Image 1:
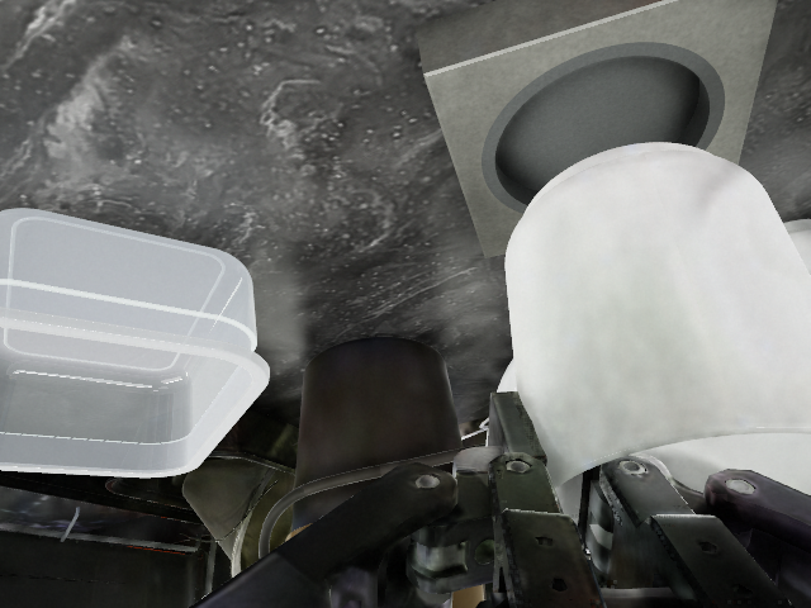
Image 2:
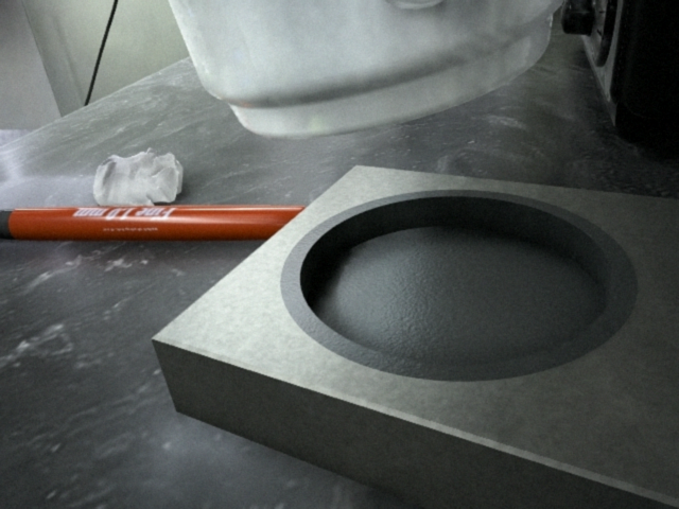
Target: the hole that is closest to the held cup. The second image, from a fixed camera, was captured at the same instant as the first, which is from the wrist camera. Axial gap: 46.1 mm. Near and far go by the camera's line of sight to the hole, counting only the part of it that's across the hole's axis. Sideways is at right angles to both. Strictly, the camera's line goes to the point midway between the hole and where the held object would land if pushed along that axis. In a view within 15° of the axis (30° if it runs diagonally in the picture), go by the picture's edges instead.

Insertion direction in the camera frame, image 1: [-0.09, -0.85, 0.51]
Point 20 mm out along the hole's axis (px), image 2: (448, 190)
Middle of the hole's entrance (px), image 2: (448, 261)

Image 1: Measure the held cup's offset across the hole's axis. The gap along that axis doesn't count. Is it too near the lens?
Yes

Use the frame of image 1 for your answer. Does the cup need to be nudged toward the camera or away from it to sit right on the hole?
Away from it
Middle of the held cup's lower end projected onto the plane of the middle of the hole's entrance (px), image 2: (397, 258)
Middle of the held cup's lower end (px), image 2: (387, 80)

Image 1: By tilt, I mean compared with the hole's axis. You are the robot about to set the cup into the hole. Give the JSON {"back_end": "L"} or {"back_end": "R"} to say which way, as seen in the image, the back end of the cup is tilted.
{"back_end": "L"}
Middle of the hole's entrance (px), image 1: (599, 145)
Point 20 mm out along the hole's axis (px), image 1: (613, 186)
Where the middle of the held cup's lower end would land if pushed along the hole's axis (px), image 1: (589, 122)

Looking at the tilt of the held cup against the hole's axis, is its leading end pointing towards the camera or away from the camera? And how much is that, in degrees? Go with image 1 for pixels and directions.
9° away
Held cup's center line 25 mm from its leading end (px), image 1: (642, 288)
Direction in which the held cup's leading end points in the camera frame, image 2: [0.26, 0.84, 0.48]

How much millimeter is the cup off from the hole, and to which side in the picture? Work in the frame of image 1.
0.7 mm to the left

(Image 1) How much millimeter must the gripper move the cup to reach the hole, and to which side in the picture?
0.7 mm to the right
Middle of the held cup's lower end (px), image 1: (625, 226)
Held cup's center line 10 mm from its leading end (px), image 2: (377, 34)

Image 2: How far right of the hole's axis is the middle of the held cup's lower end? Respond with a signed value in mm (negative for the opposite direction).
-13.1

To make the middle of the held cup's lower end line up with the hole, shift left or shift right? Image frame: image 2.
Right
